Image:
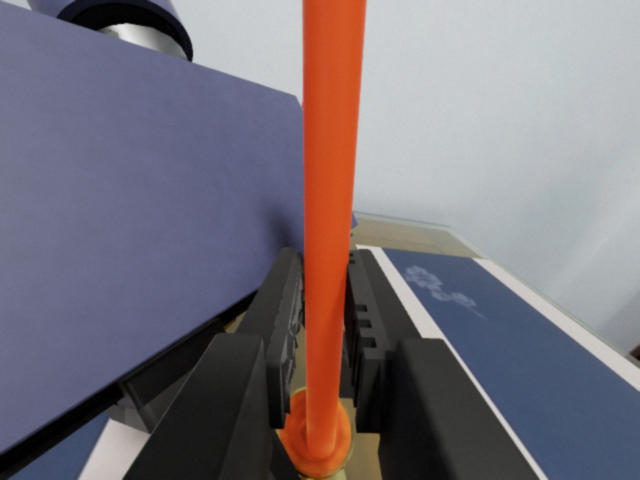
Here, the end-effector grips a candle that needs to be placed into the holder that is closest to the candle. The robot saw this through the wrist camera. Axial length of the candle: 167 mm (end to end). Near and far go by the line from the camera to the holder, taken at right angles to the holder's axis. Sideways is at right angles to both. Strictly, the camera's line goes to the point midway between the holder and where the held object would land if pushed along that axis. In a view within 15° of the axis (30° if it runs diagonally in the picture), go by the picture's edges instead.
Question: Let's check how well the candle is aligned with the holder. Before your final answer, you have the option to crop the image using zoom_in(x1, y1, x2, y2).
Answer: zoom_in(220, 320, 380, 480)
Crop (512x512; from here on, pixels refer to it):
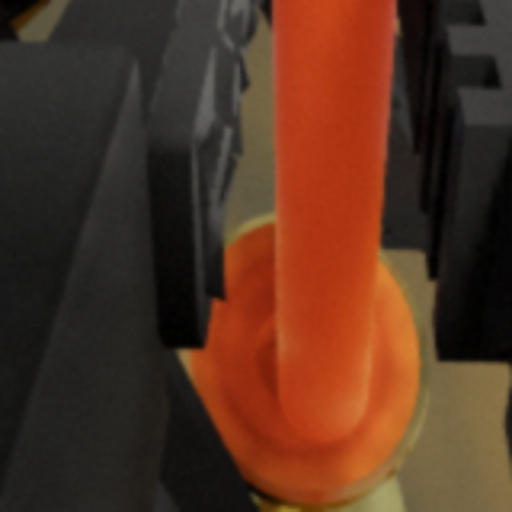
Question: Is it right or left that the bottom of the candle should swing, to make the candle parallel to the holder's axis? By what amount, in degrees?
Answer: 11° left
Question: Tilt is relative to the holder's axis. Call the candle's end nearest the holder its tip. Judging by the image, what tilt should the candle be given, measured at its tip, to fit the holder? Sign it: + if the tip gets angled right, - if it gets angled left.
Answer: -11°
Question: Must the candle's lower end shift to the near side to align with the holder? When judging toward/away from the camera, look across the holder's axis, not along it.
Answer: no
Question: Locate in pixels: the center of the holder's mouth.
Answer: (306, 336)
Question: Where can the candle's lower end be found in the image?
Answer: (323, 390)
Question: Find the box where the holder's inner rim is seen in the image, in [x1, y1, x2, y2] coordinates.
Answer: [195, 223, 415, 482]
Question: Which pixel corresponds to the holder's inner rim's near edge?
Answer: (252, 462)
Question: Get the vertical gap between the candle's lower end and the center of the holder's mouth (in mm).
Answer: 1.1
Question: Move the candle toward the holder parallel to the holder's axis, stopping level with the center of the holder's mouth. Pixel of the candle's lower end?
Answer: (321, 394)
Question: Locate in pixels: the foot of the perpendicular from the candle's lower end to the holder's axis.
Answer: (308, 332)
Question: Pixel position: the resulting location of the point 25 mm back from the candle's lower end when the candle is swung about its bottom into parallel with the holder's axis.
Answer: (369, 283)
